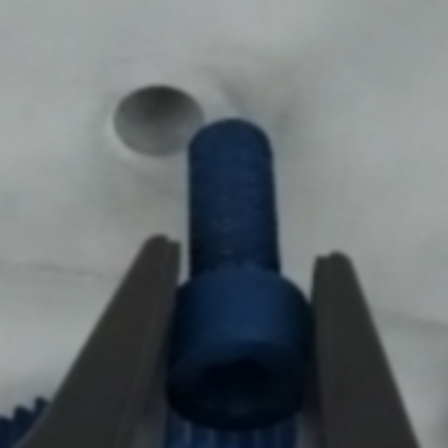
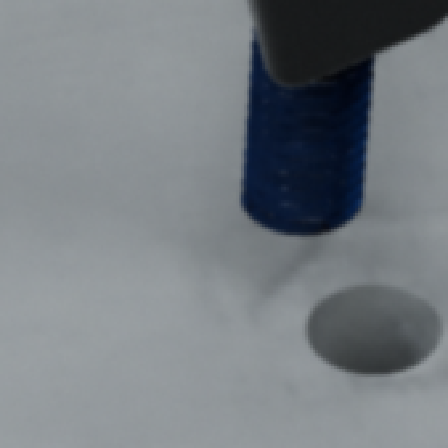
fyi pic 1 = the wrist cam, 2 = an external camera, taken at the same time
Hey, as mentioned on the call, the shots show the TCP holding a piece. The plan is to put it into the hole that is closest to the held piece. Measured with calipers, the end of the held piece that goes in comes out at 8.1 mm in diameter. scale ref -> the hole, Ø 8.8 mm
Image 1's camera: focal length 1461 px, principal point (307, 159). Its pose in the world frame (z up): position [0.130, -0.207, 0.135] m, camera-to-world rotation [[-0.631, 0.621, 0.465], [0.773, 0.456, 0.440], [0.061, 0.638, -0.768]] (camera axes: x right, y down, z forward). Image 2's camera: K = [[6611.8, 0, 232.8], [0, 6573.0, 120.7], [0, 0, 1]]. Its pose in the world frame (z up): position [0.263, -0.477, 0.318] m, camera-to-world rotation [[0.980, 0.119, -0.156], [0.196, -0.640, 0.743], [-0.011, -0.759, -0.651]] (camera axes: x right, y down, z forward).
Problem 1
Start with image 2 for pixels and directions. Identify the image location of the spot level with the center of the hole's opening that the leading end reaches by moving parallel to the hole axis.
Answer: (302, 274)
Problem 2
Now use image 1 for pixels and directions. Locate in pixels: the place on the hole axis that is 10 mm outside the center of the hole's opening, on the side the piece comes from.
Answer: (157, 188)
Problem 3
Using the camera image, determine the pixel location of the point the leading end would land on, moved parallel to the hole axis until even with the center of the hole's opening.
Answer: (228, 107)
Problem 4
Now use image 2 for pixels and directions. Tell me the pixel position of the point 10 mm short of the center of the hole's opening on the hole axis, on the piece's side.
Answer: (374, 216)
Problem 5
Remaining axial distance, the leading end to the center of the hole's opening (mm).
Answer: 7 mm
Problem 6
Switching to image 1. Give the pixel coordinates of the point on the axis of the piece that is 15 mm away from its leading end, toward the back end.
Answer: (234, 267)
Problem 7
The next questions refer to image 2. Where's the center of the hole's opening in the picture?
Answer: (374, 327)
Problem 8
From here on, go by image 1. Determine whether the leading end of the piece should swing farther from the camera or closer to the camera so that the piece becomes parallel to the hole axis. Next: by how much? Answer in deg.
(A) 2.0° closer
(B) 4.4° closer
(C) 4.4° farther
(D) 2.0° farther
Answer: C
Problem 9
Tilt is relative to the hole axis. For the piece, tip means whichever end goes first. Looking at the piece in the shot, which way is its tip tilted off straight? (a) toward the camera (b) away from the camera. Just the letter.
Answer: a
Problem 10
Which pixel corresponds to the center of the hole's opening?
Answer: (159, 123)
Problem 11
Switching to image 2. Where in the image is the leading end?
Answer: (301, 199)
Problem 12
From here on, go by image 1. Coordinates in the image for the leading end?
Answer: (230, 150)
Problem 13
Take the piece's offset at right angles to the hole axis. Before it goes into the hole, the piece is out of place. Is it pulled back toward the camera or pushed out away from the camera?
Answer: Pulled back
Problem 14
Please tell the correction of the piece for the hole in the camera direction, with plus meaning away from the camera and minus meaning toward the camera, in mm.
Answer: +2 mm
